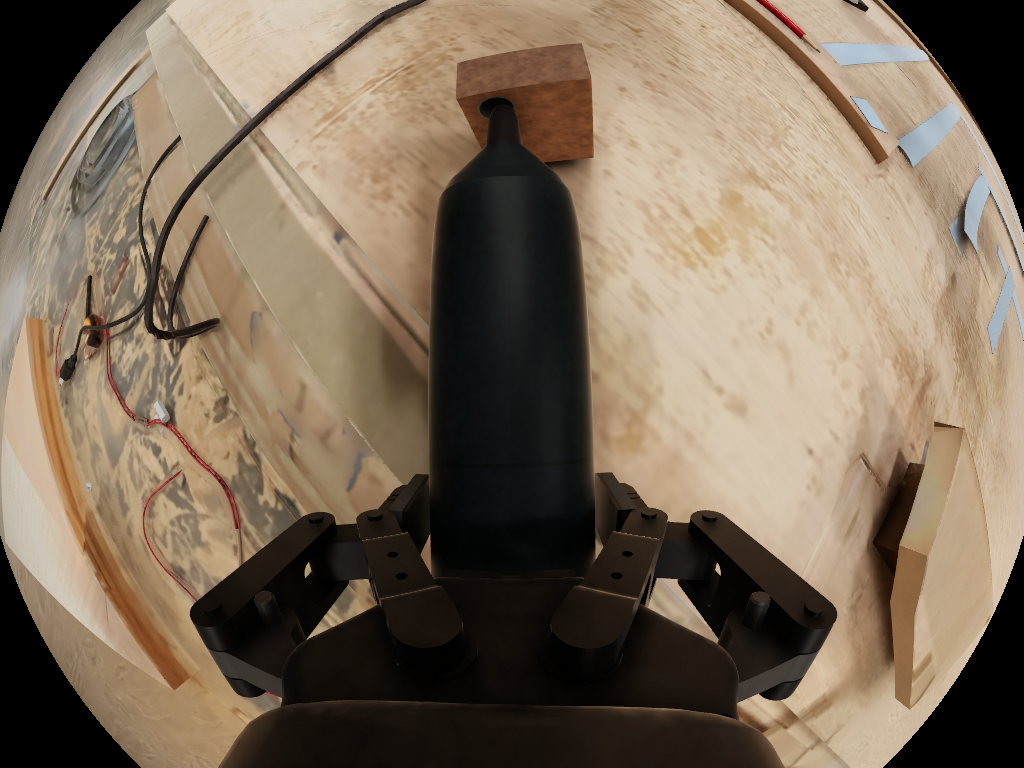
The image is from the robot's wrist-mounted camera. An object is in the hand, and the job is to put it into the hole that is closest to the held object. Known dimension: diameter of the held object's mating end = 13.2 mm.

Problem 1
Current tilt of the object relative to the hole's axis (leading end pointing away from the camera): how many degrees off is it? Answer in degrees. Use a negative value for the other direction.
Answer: +4

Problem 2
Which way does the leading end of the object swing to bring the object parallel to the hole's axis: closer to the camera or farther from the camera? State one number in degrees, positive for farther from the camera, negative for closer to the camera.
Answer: -4

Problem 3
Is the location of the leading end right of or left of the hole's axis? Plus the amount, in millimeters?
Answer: 3 mm right

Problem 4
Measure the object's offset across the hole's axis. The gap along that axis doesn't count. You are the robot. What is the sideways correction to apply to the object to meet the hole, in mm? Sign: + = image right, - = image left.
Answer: -3 mm

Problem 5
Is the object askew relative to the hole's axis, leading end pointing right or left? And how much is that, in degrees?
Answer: 1 degree right
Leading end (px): [503, 112]
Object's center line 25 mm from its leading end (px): [504, 151]
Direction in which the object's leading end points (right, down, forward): [-0.02, -0.99, 0.11]
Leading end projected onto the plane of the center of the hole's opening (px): [503, 109]
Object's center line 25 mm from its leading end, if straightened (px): [505, 154]
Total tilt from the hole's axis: 5 degrees
